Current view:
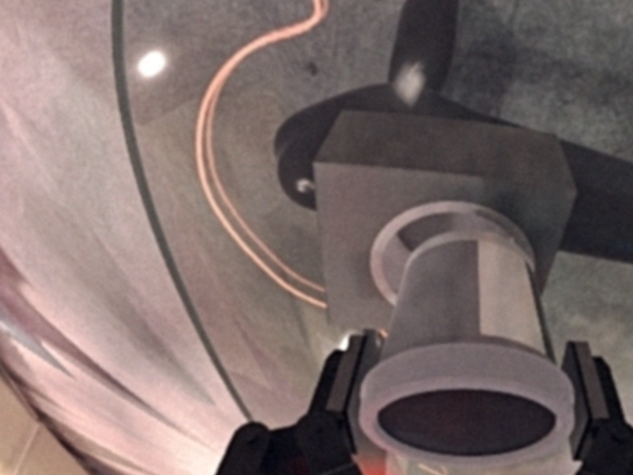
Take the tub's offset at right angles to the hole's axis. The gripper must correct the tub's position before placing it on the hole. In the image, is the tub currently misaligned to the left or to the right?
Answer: To the right
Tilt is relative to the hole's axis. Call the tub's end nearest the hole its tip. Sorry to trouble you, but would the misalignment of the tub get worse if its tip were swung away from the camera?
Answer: No
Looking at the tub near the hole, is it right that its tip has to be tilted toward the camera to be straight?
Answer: No
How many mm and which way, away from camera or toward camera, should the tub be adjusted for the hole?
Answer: 4 mm away from the camera.
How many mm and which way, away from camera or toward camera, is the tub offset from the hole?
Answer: 4 mm toward the camera.
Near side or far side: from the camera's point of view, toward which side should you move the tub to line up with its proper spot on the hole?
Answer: Far side
